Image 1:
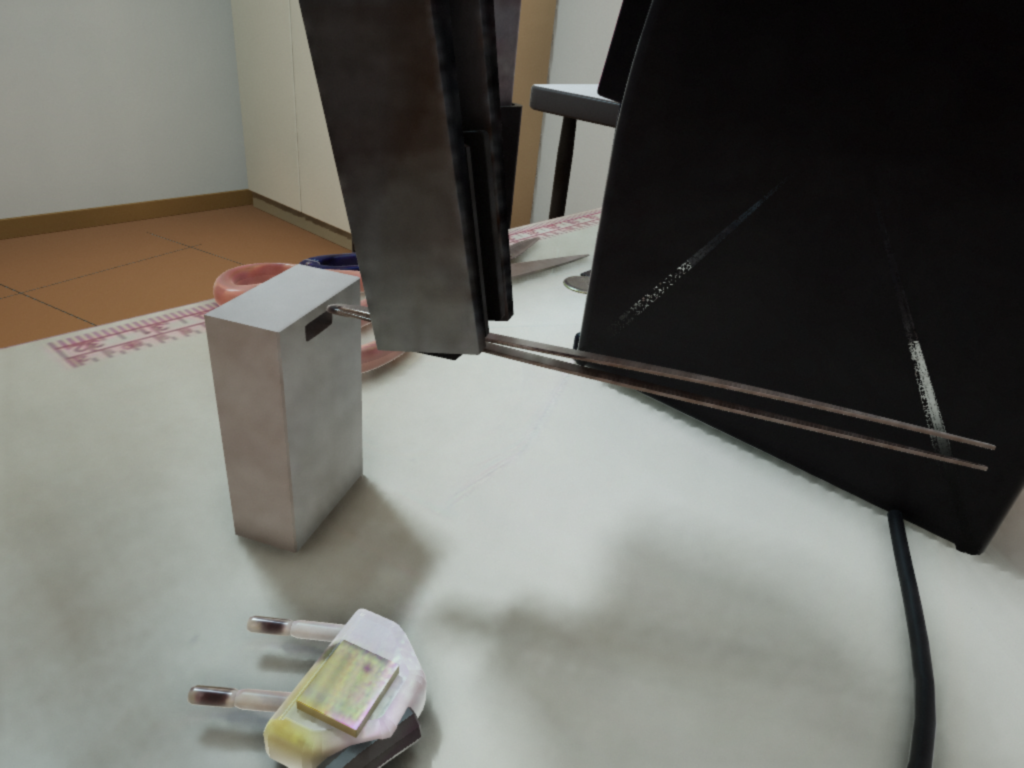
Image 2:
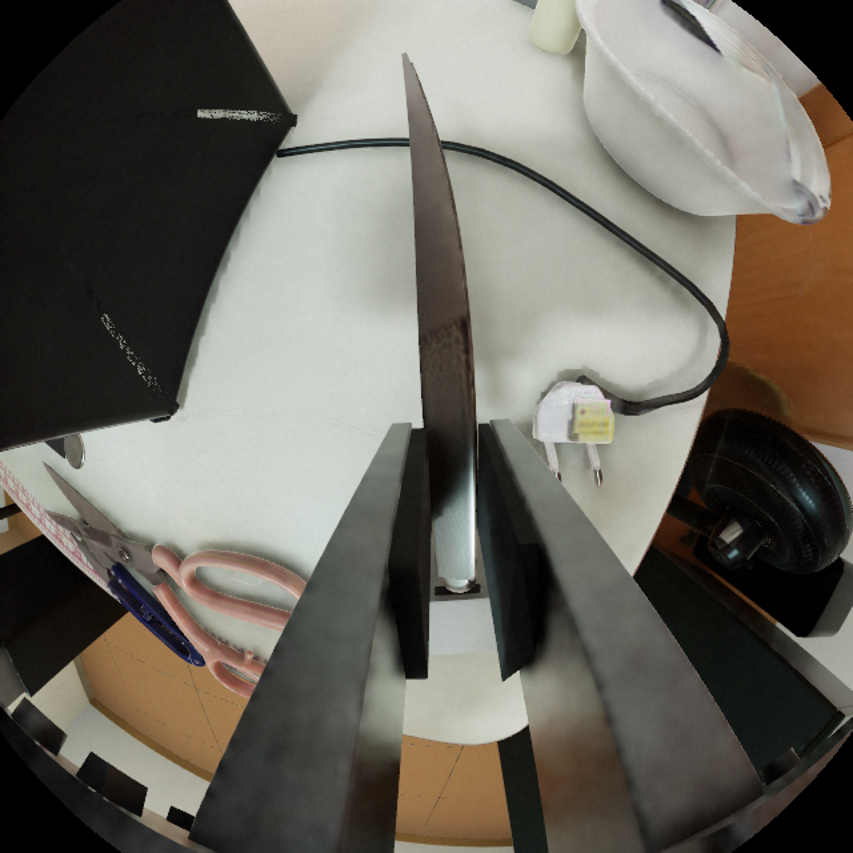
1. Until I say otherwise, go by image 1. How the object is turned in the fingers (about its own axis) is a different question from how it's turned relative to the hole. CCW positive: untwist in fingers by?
+18°

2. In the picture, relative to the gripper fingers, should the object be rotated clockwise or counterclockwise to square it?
It should be rotated counterclockwise.

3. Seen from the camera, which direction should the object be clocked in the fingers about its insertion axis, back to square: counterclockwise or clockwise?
counterclockwise

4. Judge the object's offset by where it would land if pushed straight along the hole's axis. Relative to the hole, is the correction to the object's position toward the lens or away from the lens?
Away from the lens

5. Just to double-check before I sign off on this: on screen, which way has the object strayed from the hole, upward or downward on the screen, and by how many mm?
Upward, 4.9 mm

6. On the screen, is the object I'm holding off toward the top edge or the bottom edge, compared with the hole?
top

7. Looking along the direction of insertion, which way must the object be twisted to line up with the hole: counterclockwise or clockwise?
counterclockwise

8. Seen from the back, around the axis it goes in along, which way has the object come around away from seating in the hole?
Clockwise
